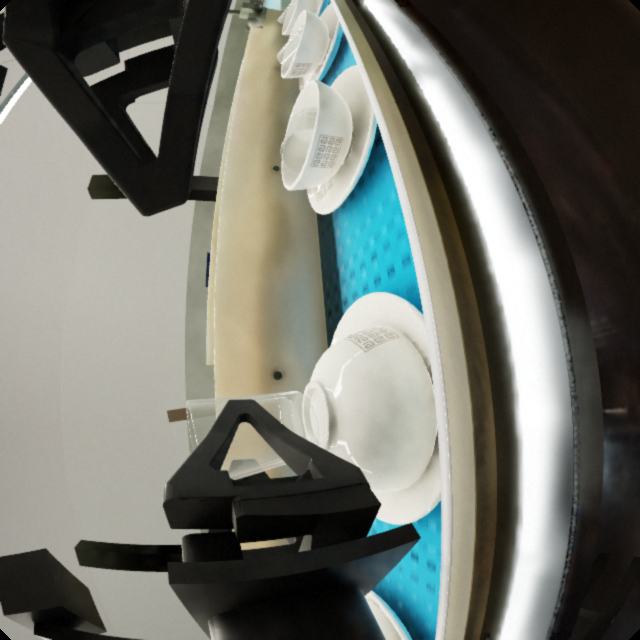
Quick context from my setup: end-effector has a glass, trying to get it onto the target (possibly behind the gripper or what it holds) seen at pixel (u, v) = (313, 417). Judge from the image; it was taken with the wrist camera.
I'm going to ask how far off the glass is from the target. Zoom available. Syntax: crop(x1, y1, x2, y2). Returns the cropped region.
crop(150, 310, 400, 560)
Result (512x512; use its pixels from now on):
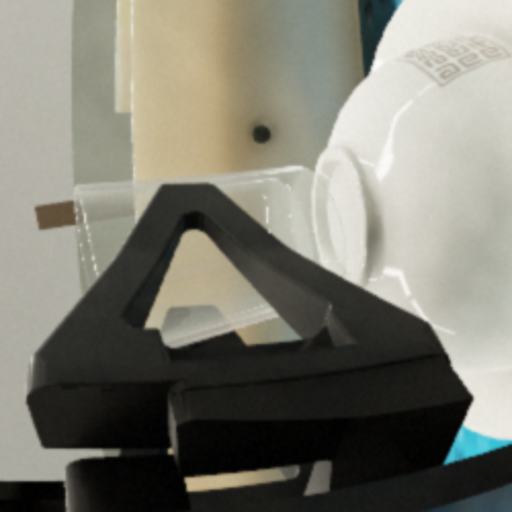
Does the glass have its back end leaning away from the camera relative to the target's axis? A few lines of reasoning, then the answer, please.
If it were straight, the glass would be seen about 72° from end-on
It's seen about 66° from end-on
Its back end leans 72 - 66 = 6° towards the camera, so its leading end points away from the camera
Answer: no
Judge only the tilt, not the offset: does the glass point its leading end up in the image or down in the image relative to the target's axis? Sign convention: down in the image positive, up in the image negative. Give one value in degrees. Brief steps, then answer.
Leading end at [316, 231]
50 mm back along its center line: [150, 265]
If it were straight, that would be at [145, 243]
The difference has a component of 21.2 px down in the image
At about 3.62 px/mm, that's 21.2 / 3.62 = 5.9 mm
Its back end leans asin(5.9 / 50) = 7° that way, so its leading end points up in the image
Answer: -7
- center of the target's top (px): [335, 220]
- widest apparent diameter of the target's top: 148 px
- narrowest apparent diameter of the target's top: 52 px
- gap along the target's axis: 6.9 mm
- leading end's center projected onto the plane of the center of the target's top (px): [338, 229]
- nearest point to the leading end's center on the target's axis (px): [313, 222]
